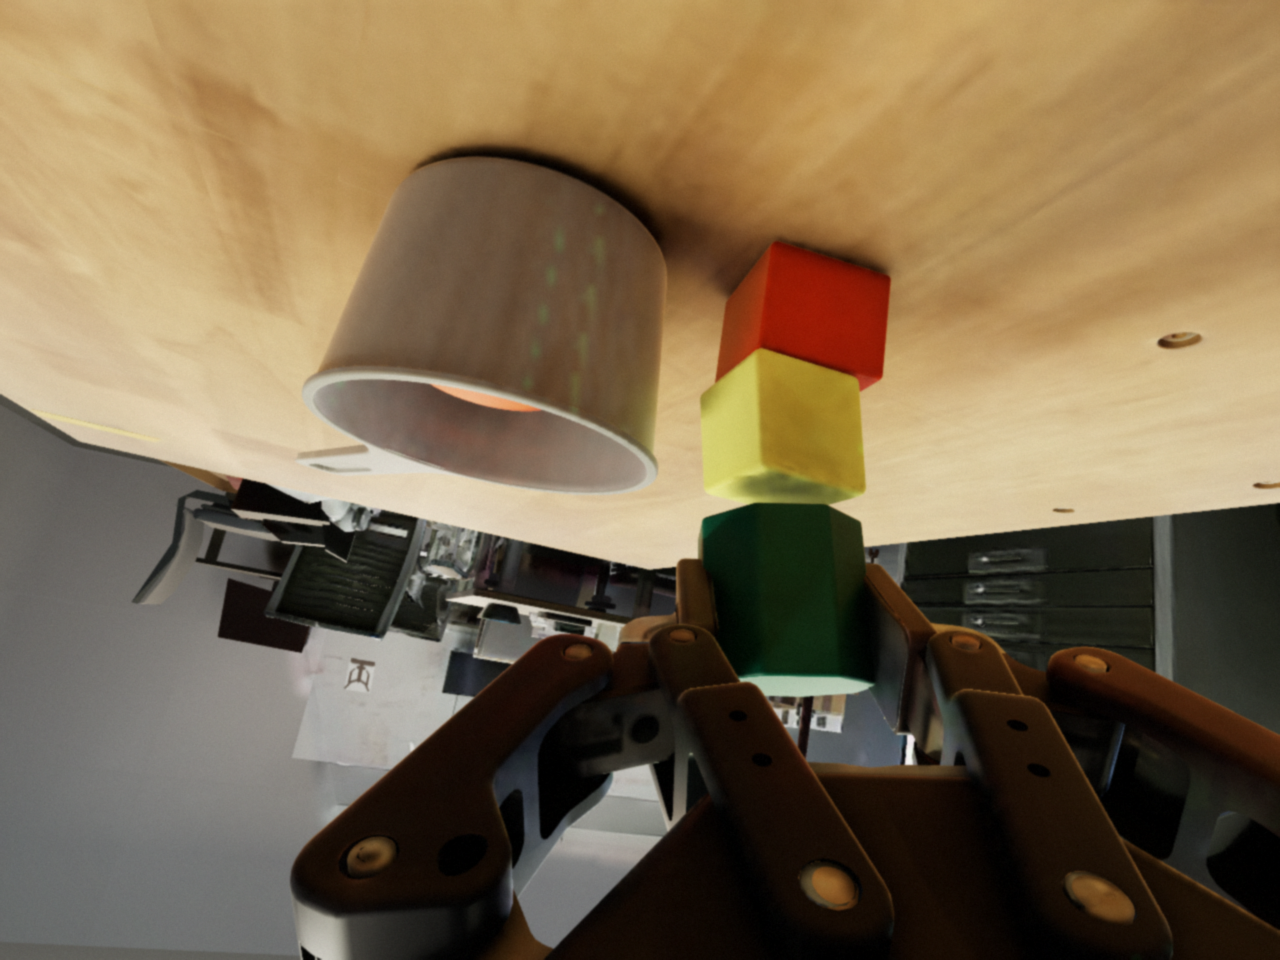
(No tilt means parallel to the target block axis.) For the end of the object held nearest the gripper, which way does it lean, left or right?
right

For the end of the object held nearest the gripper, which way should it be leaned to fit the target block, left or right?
left

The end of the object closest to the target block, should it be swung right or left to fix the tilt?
It should be swung right.

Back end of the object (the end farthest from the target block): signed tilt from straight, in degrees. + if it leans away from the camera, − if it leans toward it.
-8°

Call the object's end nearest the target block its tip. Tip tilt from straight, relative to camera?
8° away from the camera.

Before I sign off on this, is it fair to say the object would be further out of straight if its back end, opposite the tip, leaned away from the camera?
No
